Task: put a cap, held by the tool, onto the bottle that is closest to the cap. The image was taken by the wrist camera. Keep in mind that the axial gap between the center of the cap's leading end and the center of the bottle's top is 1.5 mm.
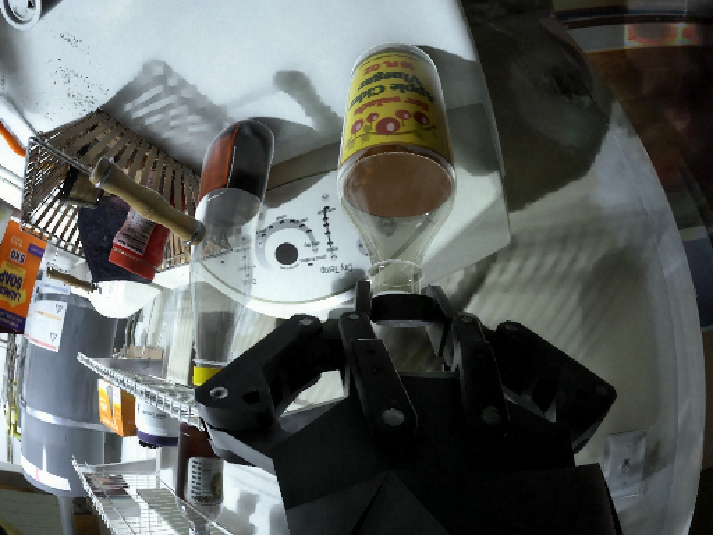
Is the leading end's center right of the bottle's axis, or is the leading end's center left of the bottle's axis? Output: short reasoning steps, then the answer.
Leading end at (403, 299), bottle at (395, 298)
Gap along the axis ≈ 1.5 mm
Pushed straight on, it lands at (403, 296)
Its miss has a component of 7.9 px right
Scale that way ≈ 2.04 px/mm
Offset = 7.9 / 2.04 = 3.9 mm
Answer: right
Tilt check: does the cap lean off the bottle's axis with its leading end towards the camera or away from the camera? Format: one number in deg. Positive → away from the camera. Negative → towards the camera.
-4
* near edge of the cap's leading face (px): (403, 293)
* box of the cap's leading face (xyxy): [372, 293, 434, 305]
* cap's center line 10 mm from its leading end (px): (402, 320)
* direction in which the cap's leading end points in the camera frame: [0.05, -0.95, 0.29]
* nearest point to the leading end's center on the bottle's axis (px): (395, 301)
